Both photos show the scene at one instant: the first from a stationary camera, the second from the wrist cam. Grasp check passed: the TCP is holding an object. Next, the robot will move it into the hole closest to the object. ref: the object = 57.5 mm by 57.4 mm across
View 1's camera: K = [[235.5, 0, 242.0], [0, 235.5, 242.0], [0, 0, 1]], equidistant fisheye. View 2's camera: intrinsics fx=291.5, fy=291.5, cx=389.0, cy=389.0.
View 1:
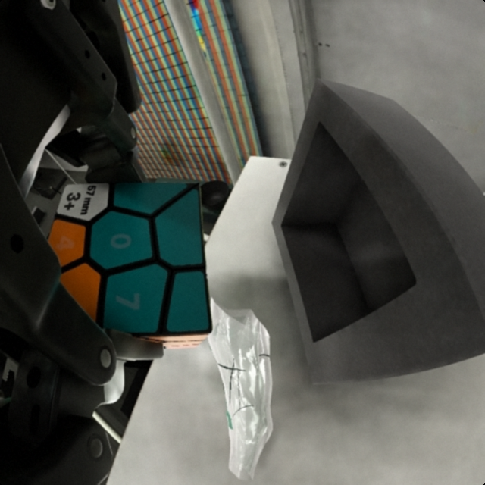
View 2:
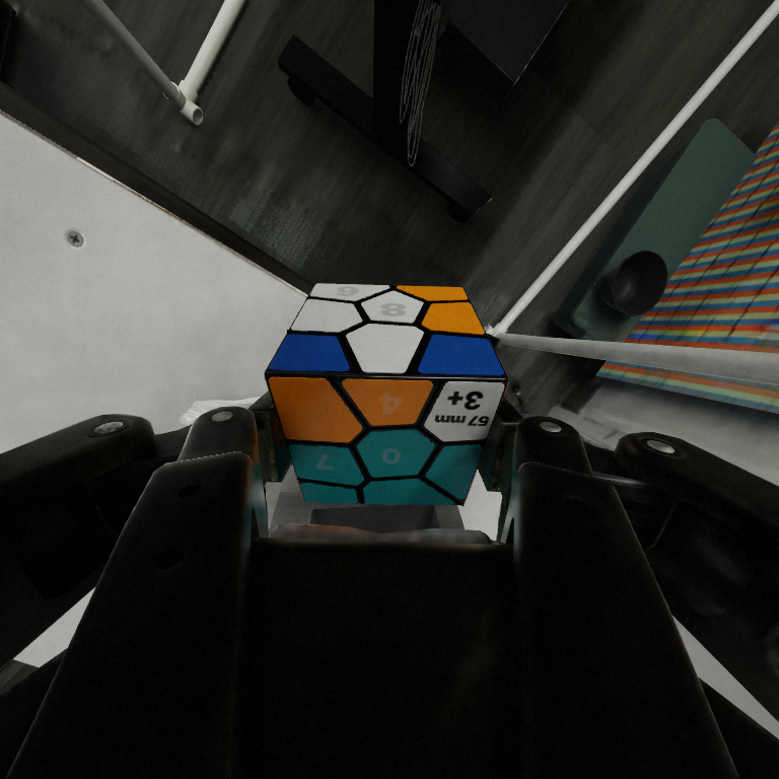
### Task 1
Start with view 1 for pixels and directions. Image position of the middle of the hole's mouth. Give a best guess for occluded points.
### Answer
x=321, y=241

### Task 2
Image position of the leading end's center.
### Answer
x=197, y=276

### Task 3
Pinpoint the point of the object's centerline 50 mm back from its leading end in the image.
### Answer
x=87, y=277

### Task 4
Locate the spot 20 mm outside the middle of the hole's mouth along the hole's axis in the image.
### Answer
x=269, y=246

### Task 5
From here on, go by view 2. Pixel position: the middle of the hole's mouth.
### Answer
x=376, y=569

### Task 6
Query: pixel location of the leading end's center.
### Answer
x=385, y=442

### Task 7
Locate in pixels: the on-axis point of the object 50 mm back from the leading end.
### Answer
x=388, y=340

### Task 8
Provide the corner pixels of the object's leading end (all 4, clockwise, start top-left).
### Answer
x=329, y=396, x=443, y=399, x=465, y=507, x=302, y=504

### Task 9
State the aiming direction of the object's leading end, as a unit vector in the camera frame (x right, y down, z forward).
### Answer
[-0.02, 0.77, 0.64]

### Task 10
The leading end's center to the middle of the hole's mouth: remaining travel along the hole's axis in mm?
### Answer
45.3 mm

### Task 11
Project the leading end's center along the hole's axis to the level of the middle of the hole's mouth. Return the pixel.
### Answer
x=384, y=509

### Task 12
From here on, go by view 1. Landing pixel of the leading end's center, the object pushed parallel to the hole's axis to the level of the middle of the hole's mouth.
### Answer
x=294, y=266

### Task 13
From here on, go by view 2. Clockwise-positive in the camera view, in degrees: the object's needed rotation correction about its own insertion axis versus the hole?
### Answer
-5°

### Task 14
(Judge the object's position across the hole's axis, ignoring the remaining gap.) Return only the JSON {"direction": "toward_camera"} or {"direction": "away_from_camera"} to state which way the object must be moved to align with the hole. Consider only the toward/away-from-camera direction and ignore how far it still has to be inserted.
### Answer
{"direction": "toward_camera"}

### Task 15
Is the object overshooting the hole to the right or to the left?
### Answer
right

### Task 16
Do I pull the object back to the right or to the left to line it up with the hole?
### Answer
left

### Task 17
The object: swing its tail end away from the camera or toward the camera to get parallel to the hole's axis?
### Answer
Away

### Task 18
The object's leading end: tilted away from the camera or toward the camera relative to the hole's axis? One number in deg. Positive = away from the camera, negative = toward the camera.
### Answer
+8

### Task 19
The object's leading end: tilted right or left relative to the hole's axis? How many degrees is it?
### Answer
0°

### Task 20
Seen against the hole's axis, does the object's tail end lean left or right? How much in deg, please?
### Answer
0°

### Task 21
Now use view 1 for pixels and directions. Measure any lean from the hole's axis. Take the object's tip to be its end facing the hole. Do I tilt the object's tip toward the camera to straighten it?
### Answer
Yes.

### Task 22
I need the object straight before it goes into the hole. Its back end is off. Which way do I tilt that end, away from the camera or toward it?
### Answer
Away from the camera.
